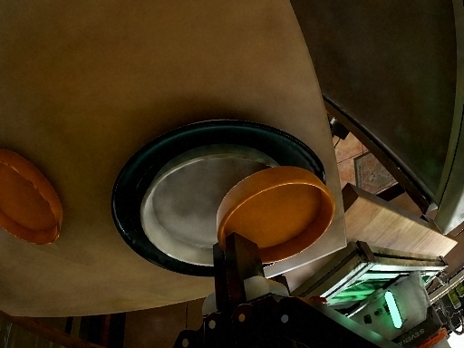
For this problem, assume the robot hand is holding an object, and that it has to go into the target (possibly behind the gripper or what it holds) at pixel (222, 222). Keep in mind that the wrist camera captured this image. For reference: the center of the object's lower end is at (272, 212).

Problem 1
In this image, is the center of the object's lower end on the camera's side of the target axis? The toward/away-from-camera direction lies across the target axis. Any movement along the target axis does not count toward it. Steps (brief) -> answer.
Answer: Leading end at (272, 212), target at (222, 222)
Gap along the axis ≈ 10.3 mm
Pushed straight in, it lands at (268, 199)
Its miss has a component of 13.7 px towards the camera
Scale that way ≈ 1.19 px/mm
Offset = 13.7 / 1.19 = 11.5 mm
=> Yes

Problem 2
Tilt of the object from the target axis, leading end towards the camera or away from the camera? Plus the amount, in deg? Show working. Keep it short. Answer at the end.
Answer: If it were straight, the object would be seen about 50° from end-on
It's seen about 49° from end-on
Its back end leans 50 - 49 = 1° towards the camera, so its leading end points away from the camera
=> Away, 1 degree

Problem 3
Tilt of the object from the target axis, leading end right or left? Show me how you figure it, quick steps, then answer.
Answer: Leading end at (272, 212)
10 mm back along its center line: (278, 227)
If it were straight, that would be at (277, 227)
The difference has a component of 1.2 px right
At about 2.05 px/mm, that's 1.2 / 2.05 = 0.6 mm
Its back end leans asin(0.6 / 10) = 3° that way, so its leading end points left
=> Left
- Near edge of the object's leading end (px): (268, 167)
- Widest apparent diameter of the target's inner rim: 153 px
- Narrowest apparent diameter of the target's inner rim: 103 px
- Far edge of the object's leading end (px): (275, 244)
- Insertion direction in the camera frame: [-0.12, -0.60, 0.79]
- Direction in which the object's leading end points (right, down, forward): [-0.17, -0.57, 0.80]
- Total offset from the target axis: 30.0 mm
